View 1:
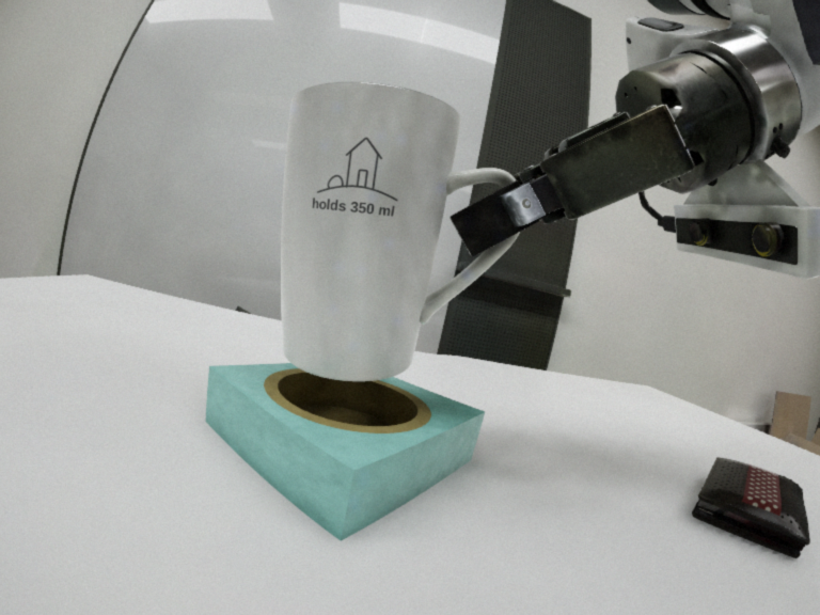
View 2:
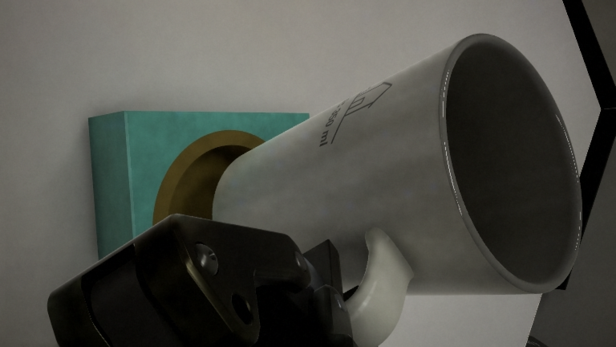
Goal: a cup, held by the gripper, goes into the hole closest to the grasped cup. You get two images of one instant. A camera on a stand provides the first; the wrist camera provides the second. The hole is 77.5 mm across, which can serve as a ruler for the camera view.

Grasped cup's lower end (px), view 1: (347, 352)
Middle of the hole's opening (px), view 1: (348, 395)
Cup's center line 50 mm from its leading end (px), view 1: (356, 260)
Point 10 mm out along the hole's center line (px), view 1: (351, 378)
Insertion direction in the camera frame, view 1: [-0.21, 0.98, 0.06]
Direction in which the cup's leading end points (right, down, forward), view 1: [-0.13, 0.96, 0.24]
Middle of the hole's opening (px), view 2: (235, 222)
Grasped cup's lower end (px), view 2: (273, 221)
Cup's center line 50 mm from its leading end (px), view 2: (348, 202)
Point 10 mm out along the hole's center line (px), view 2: (248, 223)
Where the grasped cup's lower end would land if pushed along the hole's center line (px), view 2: (243, 219)
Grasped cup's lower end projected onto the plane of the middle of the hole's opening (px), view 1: (340, 392)
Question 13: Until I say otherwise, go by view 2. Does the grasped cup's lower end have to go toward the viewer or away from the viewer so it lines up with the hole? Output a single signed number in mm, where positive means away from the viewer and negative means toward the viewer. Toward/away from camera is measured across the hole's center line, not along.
-5.0
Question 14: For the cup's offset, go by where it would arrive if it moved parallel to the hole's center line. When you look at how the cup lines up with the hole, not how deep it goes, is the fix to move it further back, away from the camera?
No
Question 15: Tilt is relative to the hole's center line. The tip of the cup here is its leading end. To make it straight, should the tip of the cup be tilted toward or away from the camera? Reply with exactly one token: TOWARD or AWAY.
TOWARD
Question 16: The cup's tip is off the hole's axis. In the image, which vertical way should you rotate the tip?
Up
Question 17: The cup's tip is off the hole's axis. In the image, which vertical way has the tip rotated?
Down
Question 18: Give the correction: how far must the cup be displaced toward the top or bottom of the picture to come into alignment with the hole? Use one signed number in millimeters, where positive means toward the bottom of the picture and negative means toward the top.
+1.9 mm
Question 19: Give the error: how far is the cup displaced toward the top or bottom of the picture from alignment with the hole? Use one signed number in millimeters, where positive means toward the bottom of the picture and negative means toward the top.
-1.9 mm
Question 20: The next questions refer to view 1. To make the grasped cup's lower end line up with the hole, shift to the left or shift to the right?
Right
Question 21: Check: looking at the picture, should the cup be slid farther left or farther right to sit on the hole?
Farther right
